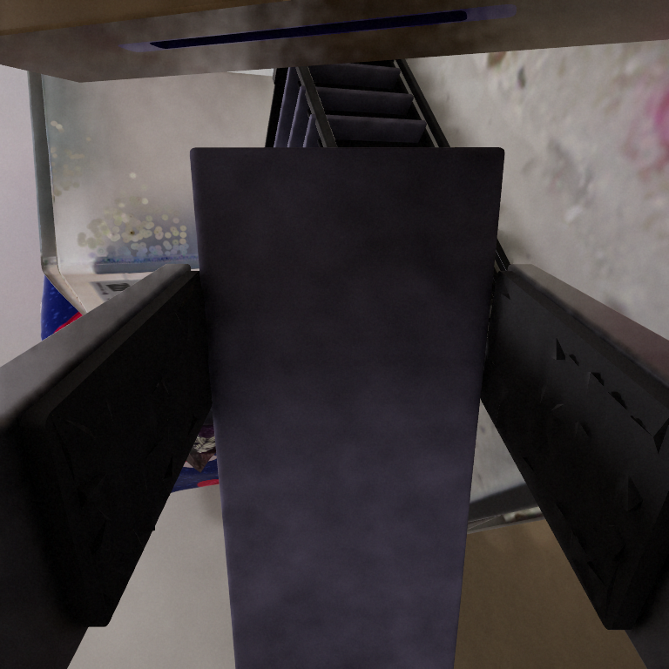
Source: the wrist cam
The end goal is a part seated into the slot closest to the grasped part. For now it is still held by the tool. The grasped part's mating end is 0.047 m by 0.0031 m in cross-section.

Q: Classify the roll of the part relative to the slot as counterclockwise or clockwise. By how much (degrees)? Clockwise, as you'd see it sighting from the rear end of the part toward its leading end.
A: 20° clockwise
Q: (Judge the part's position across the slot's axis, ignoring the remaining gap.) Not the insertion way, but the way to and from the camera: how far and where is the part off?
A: 2.4 mm too close to the camera
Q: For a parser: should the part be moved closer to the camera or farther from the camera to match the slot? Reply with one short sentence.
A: It should be moved farther from the camera.
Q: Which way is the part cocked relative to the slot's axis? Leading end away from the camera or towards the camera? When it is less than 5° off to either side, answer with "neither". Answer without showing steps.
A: neither
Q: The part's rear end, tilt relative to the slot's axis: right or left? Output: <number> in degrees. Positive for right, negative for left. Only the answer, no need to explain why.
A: 0
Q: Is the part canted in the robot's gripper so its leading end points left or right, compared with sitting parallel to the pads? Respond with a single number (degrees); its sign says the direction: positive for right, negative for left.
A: 0
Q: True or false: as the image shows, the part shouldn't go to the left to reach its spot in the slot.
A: False
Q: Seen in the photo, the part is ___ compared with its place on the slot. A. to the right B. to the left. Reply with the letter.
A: A
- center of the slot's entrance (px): (293, 32)
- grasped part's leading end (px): (347, 147)
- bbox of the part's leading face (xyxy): [189, 146, 505, 148]
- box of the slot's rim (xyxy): [157, 12, 466, 47]
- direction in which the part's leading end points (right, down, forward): [0.00, -0.95, -0.30]
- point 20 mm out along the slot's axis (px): (296, 179)
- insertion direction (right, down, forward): [0.01, -0.95, -0.32]
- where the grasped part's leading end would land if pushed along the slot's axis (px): (349, 28)
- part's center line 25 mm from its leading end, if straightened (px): (345, 308)
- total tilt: 1°
